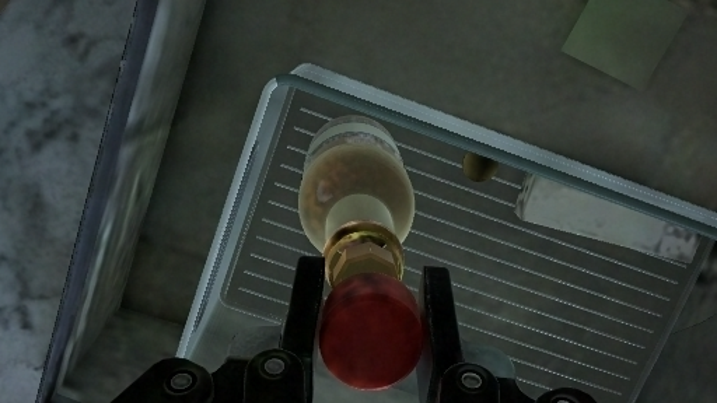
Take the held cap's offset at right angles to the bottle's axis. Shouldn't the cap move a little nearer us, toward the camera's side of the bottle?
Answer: No
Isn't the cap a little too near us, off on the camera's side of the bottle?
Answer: Yes
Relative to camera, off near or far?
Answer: Near
